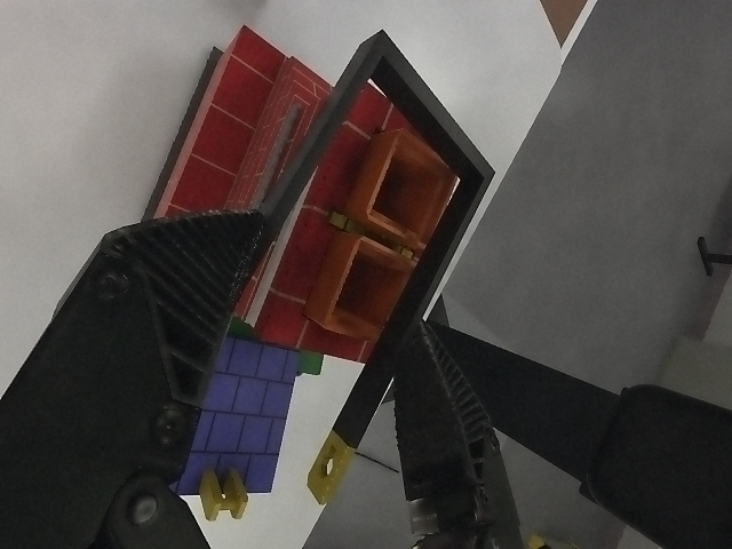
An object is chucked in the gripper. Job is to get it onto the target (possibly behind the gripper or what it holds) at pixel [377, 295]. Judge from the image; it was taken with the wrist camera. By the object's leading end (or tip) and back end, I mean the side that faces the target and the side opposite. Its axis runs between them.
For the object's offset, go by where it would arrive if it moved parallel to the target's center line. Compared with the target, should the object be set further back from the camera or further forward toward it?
Further back

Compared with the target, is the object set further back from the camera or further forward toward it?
Further forward

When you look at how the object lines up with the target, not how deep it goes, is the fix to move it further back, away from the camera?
Yes

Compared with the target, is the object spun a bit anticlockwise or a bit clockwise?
clockwise

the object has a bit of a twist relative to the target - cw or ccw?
cw

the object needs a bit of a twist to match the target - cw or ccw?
ccw
